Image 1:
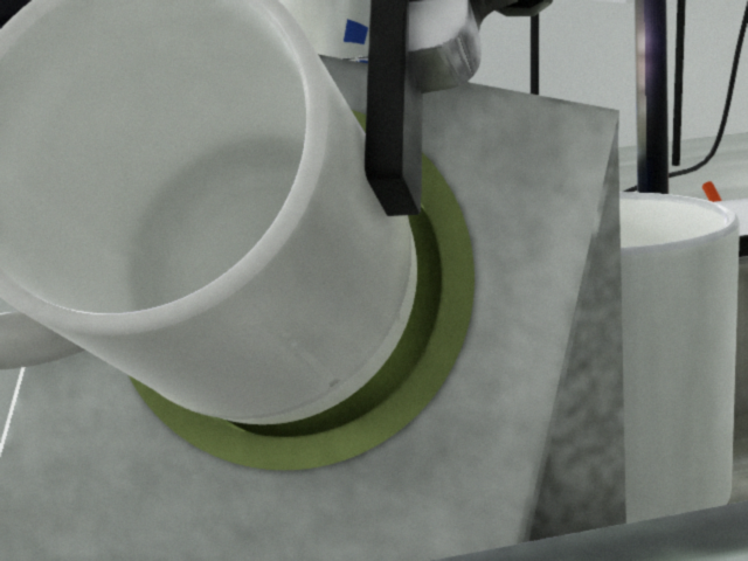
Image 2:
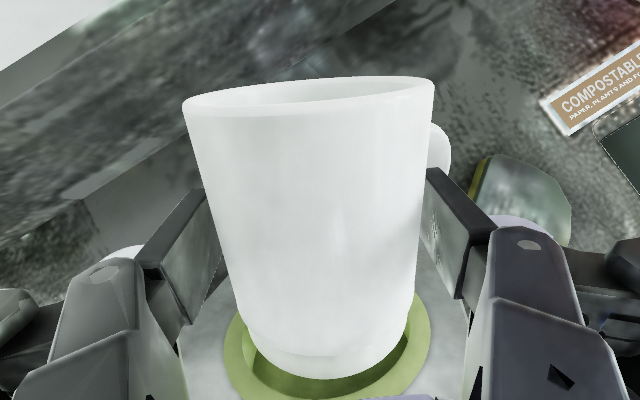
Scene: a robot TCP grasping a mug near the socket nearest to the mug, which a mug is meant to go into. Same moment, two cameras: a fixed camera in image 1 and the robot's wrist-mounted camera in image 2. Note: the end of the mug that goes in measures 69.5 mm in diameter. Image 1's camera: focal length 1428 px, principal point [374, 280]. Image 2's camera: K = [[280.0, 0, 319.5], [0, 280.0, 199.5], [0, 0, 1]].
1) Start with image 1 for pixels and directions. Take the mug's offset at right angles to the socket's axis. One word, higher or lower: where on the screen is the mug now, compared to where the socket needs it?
lower
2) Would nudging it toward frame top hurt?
No
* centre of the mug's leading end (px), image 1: [274, 280]
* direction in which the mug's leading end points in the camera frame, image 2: [0.07, 0.89, 0.45]
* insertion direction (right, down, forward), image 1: [0.16, 0.17, 0.97]
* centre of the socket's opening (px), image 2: [324, 316]
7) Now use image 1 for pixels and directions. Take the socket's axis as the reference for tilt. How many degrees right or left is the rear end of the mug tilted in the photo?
4° left.
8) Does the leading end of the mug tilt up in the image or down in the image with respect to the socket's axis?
down
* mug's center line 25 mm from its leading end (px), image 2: [322, 256]
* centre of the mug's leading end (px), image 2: [326, 302]
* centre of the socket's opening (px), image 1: [287, 281]
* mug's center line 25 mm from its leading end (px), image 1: [239, 246]
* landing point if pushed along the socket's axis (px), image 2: [328, 314]
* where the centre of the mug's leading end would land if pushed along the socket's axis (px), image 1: [280, 285]
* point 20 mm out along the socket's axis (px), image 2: [318, 278]
